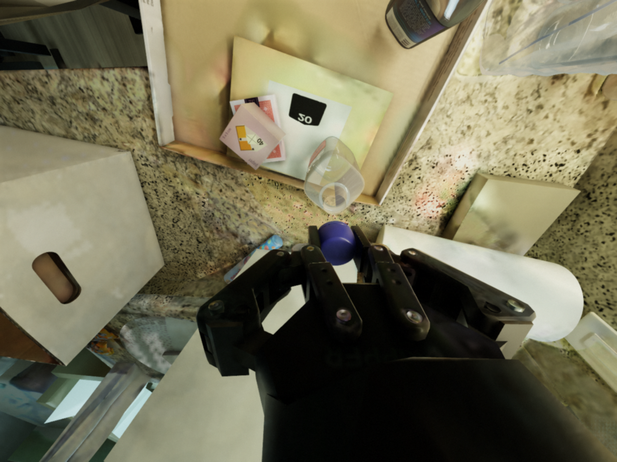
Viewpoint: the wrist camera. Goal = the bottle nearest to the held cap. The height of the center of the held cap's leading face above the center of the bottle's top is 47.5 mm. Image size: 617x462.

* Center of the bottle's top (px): (334, 205)
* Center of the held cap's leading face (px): (333, 234)
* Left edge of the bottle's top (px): (323, 205)
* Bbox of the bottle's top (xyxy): [323, 194, 346, 215]
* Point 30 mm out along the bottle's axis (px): (335, 220)
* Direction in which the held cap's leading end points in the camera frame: [-0.02, -0.60, 0.80]
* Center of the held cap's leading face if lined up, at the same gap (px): (336, 231)
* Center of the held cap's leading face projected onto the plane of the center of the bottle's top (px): (332, 207)

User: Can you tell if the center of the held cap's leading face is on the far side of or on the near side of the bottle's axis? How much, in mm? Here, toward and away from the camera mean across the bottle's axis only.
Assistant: Far side, 3 mm

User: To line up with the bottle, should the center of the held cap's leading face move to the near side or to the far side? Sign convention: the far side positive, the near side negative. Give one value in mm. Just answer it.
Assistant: -3

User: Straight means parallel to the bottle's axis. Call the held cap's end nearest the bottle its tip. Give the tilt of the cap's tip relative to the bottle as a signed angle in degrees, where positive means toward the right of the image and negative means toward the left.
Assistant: -5°
